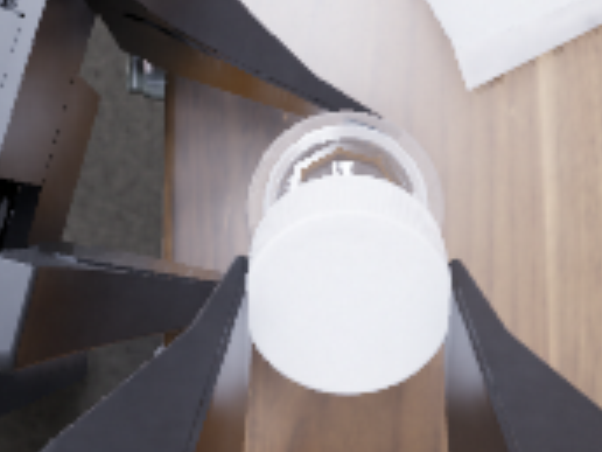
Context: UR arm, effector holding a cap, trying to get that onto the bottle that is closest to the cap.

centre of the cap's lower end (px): (347, 264)
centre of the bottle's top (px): (346, 202)
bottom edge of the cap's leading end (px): (347, 348)
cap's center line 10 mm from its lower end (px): (348, 287)
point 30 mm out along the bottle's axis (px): (348, 195)
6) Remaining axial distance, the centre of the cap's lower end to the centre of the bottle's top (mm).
Hard to tell when looking along the axis: roughly 12 to 36 mm. A side view would help.
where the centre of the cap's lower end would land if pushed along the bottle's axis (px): (346, 263)
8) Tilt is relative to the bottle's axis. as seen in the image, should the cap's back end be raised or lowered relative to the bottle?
it should be raised.
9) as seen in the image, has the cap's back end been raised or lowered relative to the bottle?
it's been lowered.
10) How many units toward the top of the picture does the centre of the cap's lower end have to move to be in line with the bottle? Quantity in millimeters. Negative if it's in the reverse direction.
+13
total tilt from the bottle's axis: 24°
